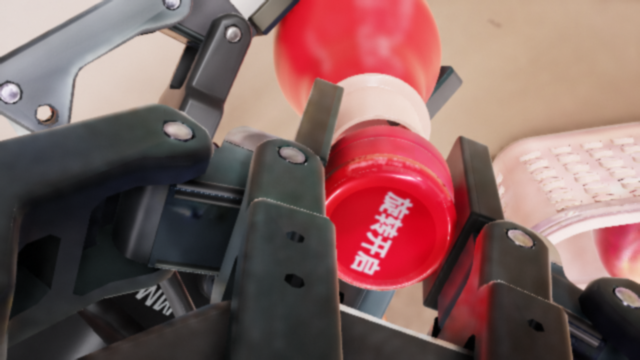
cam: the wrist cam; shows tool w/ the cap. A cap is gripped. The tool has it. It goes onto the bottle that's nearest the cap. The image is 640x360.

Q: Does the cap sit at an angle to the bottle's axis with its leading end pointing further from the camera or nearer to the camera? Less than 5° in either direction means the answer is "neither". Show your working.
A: Leading end at (382, 186)
10 mm back along its center line: (381, 210)
If it were straight, that would be at (386, 211)
The difference has a component of 1.3 px nearer to the camera
At about 4.43 px/mm, that's 1.3 / 4.43 = 0.3 mm
Its rear end leans asin(0.3 / 10) = 2° that way, so its leading end points further from the camera
So: neither
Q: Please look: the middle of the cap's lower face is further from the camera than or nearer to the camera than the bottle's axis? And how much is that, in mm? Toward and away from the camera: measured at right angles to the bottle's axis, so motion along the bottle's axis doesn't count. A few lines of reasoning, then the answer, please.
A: Leading end at (382, 186), bottle at (376, 165)
Gap along the axis ≈ 8.8 mm
Pushed straight on, it lands at (379, 167)
Its miss has a component of 2.3 px further from the camera
Scale that way ≈ 4.1 px/mm
Offset = 2.3 / 4.1 = 0.6 mm
So: Further, 0.6 mm
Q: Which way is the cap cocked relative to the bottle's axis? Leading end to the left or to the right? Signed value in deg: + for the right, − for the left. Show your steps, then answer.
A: Leading end at (382, 186)
10 mm back along its center line: (381, 210)
If it were straight, that would be at (386, 211)
The difference has a component of 4.6 px to the left
At about 5.16 px/mm, that's 4.6 / 5.16 = 0.9 mm
Its rear end leans asin(0.9 / 10) = 5° that way, so its leading end points to the right
So: +5
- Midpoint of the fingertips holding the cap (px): (384, 154)
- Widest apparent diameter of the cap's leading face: 137 px
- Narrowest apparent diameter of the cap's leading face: 120 px
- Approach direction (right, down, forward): [0.00, -0.47, 0.88]
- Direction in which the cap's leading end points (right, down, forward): [0.09, -0.45, 0.89]
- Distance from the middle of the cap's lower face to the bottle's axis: 0.9 mm
